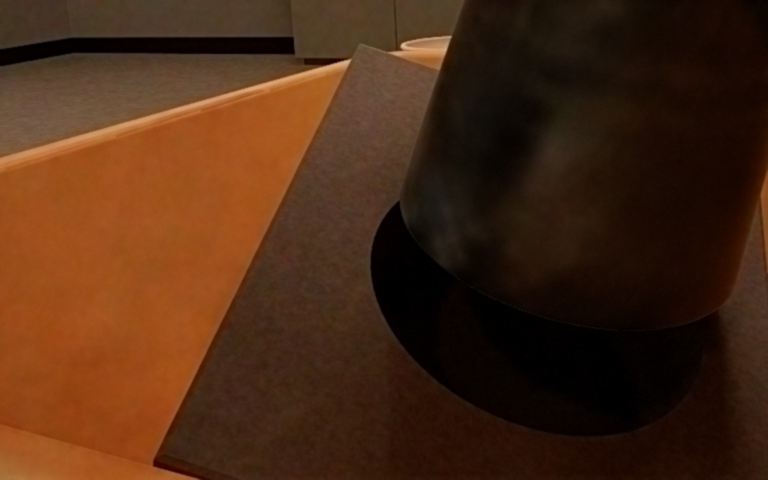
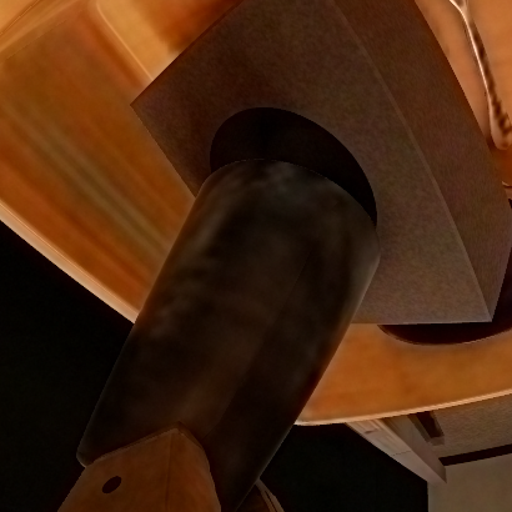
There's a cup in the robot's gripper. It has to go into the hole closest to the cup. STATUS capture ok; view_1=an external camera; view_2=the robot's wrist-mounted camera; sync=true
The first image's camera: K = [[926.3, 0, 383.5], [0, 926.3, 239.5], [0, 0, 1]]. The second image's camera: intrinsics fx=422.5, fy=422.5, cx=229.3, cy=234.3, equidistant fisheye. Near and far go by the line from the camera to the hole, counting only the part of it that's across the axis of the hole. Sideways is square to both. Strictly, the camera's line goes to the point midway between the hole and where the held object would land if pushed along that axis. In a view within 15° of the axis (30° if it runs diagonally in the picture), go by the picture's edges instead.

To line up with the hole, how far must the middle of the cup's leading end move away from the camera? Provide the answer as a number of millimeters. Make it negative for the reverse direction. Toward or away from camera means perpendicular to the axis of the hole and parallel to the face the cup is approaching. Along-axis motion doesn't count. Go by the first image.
-11.6
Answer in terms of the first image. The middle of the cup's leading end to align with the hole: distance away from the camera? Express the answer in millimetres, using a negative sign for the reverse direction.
-11.6
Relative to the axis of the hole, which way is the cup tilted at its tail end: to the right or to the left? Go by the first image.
left
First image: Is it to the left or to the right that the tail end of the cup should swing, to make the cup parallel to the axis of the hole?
right
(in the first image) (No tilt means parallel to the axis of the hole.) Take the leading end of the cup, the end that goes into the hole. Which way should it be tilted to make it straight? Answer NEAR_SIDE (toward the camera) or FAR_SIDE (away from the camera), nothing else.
FAR_SIDE
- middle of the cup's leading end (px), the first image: (565, 225)
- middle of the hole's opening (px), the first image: (538, 288)
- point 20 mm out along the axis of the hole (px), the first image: (570, 227)
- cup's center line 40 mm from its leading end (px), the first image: (615, 60)
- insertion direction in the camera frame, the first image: [-0.21, 0.68, 0.70]
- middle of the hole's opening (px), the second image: (285, 196)
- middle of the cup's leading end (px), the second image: (284, 235)
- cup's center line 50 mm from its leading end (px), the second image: (231, 344)
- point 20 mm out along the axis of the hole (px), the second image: (257, 225)
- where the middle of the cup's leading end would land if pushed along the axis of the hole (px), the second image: (298, 220)
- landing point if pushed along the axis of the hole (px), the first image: (550, 255)
